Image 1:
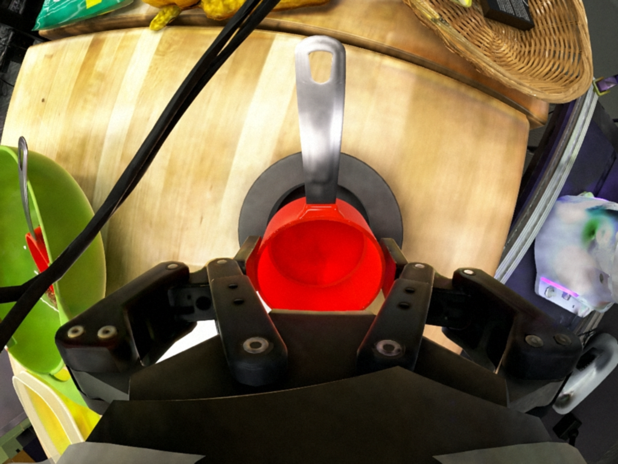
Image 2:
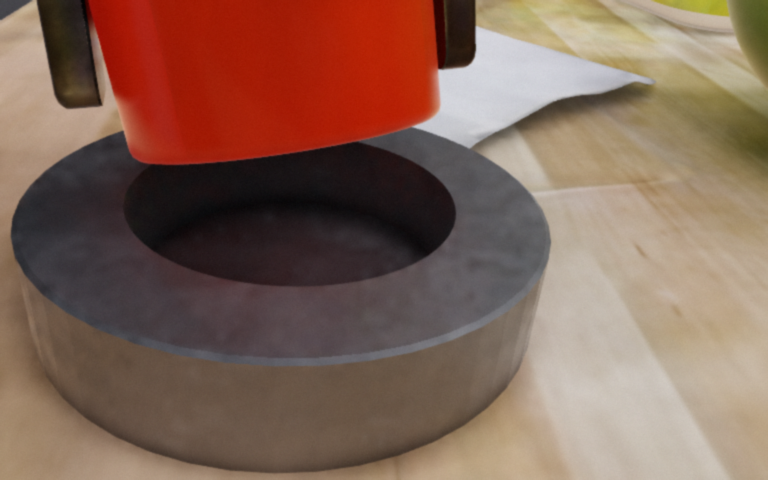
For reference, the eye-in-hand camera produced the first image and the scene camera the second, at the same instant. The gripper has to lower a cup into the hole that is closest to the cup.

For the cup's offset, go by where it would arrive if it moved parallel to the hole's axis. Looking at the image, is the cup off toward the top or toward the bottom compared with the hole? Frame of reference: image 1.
It's off toward the bottom of the image.
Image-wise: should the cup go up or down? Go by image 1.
Up
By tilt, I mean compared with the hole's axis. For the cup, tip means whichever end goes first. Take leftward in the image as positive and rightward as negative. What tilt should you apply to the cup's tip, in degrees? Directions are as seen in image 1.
-6.6°
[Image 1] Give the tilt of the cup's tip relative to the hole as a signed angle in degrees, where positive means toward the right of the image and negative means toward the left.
-6.6°
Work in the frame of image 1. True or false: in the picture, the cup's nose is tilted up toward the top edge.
True
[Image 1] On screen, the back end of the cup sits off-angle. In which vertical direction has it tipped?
Down
